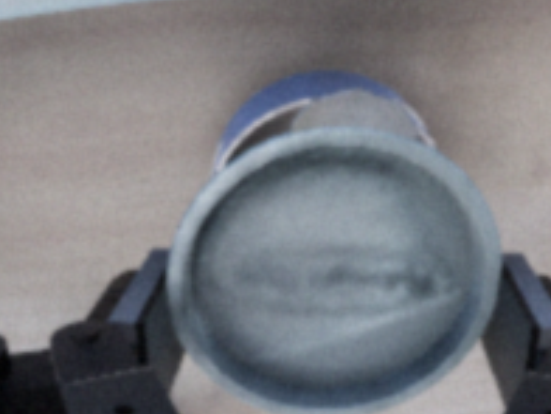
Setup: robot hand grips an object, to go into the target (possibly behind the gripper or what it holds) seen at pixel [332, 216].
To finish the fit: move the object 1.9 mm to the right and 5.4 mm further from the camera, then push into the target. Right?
Yes. It's already straight, so go ahead.
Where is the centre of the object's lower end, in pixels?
(333, 270)
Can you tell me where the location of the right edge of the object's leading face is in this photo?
(469, 242)
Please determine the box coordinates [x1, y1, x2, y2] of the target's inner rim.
[213, 102, 449, 314]
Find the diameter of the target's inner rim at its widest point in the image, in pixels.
240
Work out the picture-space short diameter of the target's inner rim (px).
213
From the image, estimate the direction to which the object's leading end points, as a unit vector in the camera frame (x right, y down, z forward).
[-0.08, -0.40, 0.91]
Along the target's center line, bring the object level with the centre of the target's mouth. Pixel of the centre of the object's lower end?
(321, 198)
